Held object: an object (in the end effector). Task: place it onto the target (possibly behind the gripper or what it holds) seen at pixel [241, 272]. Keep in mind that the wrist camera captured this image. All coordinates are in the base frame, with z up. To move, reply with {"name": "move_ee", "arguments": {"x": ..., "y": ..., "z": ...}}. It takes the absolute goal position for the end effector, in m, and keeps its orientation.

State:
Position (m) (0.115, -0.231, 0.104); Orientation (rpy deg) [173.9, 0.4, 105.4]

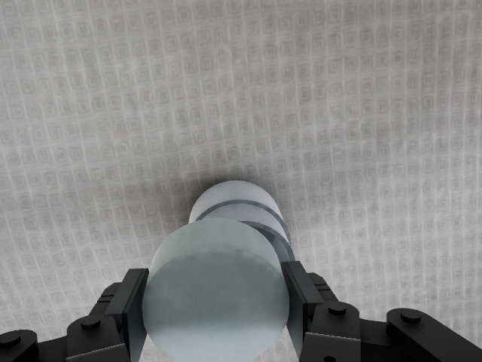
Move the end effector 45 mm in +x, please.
{"name": "move_ee", "arguments": {"x": 0.160, "y": -0.231, "z": 0.104}}
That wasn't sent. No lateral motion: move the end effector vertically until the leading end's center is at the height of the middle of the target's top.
{"name": "move_ee", "arguments": {"x": 0.115, "y": -0.231, "z": 0.101}}
